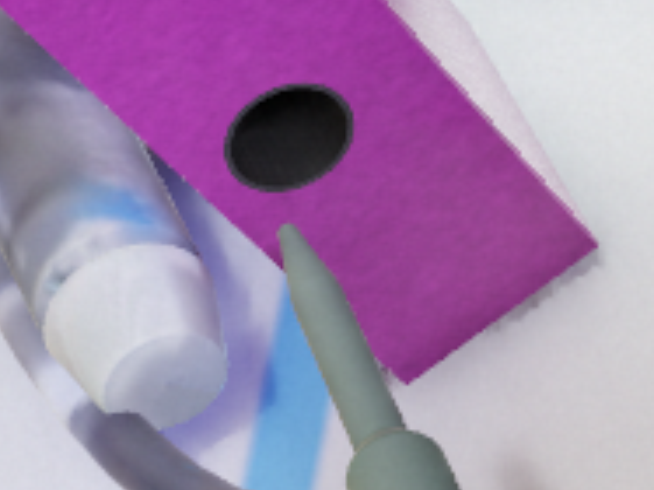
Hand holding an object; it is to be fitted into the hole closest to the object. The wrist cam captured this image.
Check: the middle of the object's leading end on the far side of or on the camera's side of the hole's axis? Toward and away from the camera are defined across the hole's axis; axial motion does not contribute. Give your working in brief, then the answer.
Leading end at (286, 228), hole at (289, 138)
Gap along the axis ≈ 12.1 mm
Pushed straight in, it lands at (237, 130)
Its miss has a component of 29.9 px towards the camera
Scale that way ≈ 9.53 px/mm
Offset = 29.9 / 9.53 = 3.1 mm
Answer: Camera's side
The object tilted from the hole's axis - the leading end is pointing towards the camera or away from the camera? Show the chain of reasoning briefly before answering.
If it were straight, the object would be seen about 44° from end-on
It's seen about 43° from end-on
Its back end leans 44 - 43 = 1° towards the camera, so its leading end points away from the camera
Answer: Away
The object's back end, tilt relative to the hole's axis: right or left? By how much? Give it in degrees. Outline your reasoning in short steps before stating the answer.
Leading end at (286, 228)
20 mm back along its center line: (364, 403)
If it were straight, that would be at (373, 405)
The difference has a component of 7.0 px left
At about 13.86 px/mm, that's 7.0 / 13.86 = 0.5 mm
Its back end leans asin(0.5 / 20) = 1° that way, so its leading end points right
Answer: Left, 1°
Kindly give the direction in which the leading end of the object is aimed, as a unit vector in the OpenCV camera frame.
[-0.36, -0.72, 0.59]
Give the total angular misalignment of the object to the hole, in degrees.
2°
